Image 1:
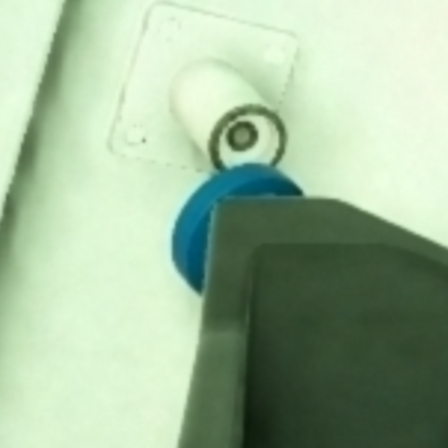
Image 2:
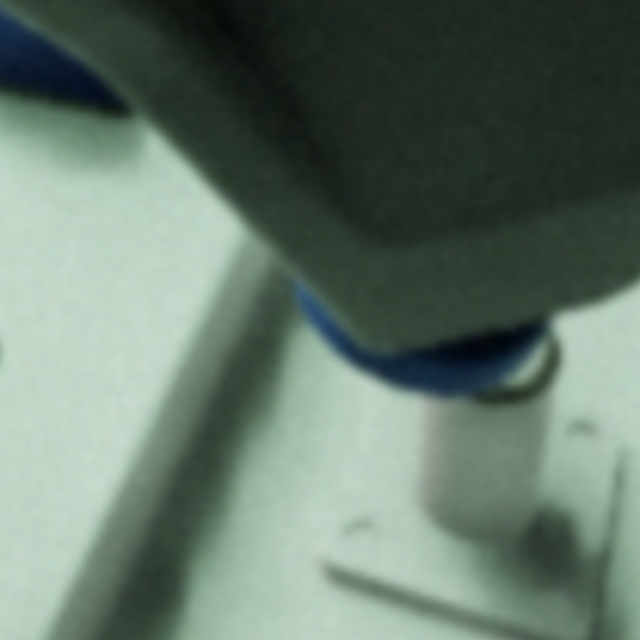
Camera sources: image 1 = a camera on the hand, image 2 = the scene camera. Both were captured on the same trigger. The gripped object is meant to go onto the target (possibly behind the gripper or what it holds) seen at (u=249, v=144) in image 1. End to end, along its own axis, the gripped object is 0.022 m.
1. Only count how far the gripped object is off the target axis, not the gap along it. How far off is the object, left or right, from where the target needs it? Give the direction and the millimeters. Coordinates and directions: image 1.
5 mm left
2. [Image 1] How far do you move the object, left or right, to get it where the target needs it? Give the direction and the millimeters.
5 mm right
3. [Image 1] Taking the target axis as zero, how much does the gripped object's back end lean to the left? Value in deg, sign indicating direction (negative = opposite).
-10.5
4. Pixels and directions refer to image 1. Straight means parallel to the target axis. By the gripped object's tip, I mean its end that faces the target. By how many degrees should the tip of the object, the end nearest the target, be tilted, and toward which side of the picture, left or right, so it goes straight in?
10.5° to the right
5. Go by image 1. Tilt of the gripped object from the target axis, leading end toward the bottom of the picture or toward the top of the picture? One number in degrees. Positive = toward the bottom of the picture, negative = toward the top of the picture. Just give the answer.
-8.4
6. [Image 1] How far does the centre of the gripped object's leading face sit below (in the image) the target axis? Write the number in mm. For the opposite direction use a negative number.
+4
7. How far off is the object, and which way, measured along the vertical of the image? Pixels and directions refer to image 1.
4 mm toward the bottom
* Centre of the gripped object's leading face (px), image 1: (233, 225)
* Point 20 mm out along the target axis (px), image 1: (314, 219)
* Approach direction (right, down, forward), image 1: [-0.40, -0.43, 0.81]
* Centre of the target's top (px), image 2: (490, 341)
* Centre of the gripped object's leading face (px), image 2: (417, 277)
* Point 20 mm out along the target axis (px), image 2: (514, 88)
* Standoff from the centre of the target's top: 10 mm
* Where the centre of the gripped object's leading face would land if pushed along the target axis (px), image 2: (412, 397)
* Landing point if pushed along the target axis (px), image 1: (202, 186)
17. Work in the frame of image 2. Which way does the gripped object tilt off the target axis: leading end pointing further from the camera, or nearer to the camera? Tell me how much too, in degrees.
Further, 6.1°
